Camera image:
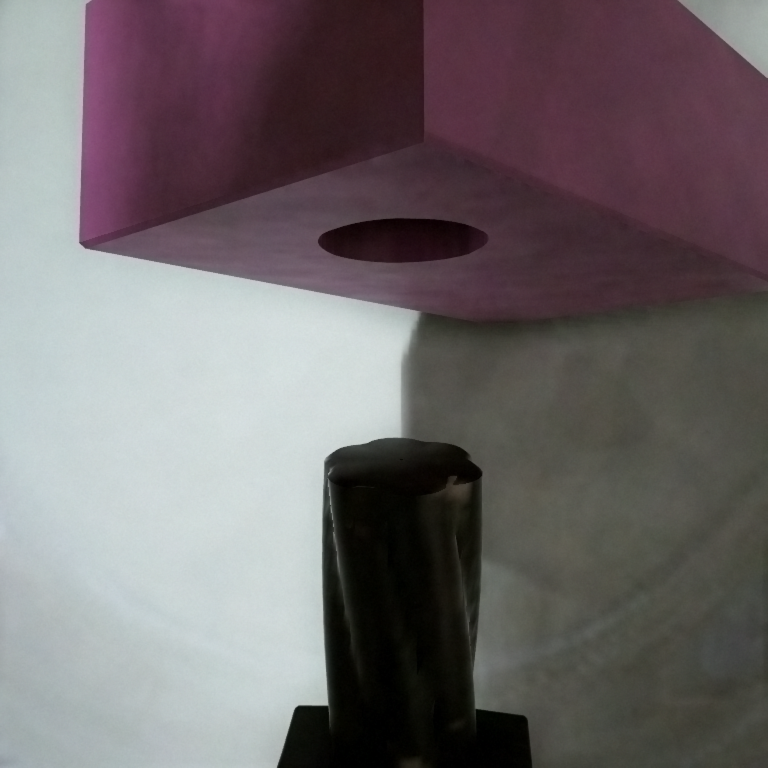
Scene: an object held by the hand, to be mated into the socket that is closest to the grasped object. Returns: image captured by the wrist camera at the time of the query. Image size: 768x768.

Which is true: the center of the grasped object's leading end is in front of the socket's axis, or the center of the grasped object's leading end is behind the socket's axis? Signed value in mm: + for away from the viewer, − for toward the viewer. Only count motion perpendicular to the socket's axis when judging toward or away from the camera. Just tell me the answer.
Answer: -2

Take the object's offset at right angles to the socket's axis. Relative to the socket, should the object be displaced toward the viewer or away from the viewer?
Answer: Away from the viewer

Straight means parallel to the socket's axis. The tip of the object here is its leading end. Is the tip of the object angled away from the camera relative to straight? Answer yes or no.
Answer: no

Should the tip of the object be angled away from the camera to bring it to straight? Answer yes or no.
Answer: yes

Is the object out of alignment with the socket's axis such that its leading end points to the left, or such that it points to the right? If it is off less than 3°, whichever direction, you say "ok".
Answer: ok
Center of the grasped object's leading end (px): [401, 459]
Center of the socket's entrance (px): [402, 242]
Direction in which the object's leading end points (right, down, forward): [-0.01, -0.97, -0.22]
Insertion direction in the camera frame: [0.00, -1.00, 0.08]
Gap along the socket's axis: 21 mm
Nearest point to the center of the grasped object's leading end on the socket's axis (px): [403, 459]
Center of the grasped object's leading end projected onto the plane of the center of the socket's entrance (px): [400, 237]
